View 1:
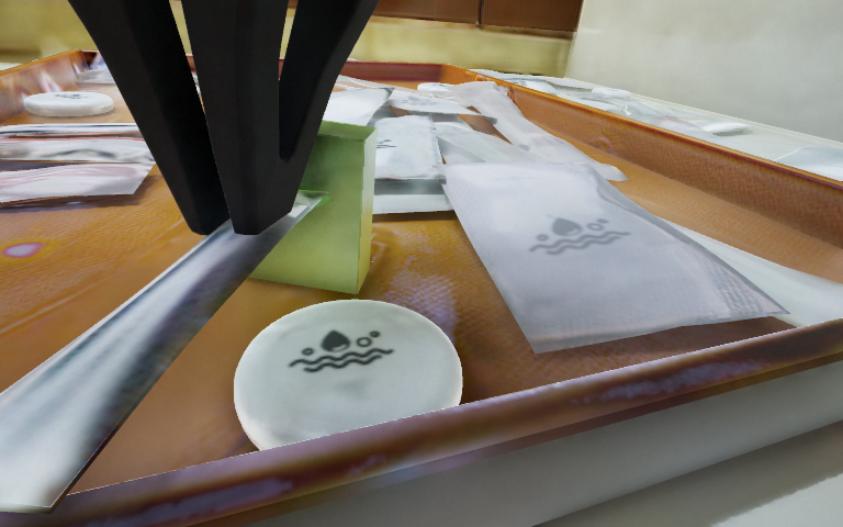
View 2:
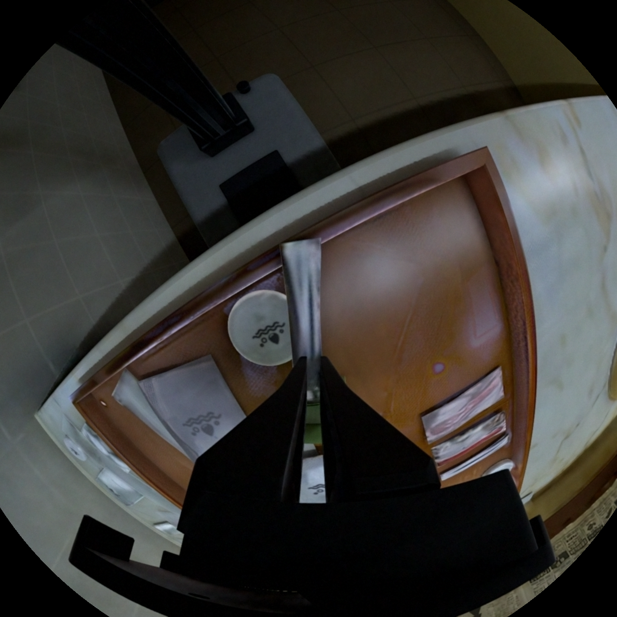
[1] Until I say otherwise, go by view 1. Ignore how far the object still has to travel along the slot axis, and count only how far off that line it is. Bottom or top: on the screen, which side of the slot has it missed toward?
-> top
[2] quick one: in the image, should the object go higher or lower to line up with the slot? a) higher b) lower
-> b
